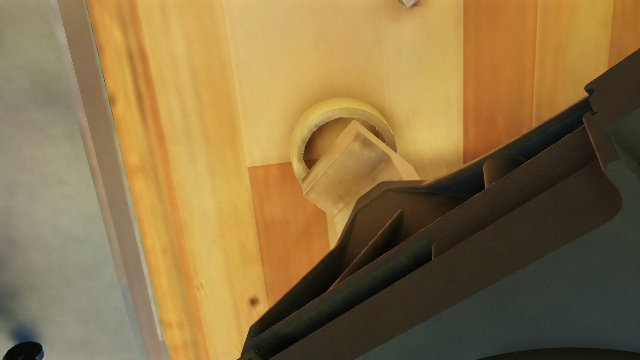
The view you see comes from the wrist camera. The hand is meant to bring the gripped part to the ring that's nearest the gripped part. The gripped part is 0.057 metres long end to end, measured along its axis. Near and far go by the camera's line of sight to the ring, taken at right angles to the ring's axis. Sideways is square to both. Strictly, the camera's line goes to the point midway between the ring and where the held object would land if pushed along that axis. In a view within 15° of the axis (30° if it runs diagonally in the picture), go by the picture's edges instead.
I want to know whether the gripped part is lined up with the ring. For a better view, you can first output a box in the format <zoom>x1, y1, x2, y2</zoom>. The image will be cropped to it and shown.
<zoom>260, 40, 470, 250</zoom>
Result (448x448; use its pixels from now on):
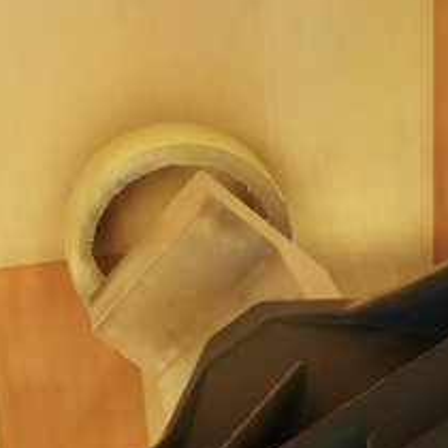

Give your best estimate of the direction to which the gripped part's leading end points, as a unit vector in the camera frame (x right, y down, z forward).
[-0.07, -0.36, 0.93]

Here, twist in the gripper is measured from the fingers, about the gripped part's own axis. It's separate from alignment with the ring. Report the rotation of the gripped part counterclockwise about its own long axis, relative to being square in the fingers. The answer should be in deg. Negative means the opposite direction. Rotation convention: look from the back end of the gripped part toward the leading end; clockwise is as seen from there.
3

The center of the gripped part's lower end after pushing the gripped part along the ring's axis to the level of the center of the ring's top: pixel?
(196, 259)

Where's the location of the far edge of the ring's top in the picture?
(220, 348)

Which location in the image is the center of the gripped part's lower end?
(206, 284)

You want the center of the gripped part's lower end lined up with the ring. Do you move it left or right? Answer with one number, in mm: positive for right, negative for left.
-2

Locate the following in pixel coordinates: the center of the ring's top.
(182, 252)

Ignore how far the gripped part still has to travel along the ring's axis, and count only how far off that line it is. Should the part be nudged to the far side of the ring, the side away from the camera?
No

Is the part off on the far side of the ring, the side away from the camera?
Yes
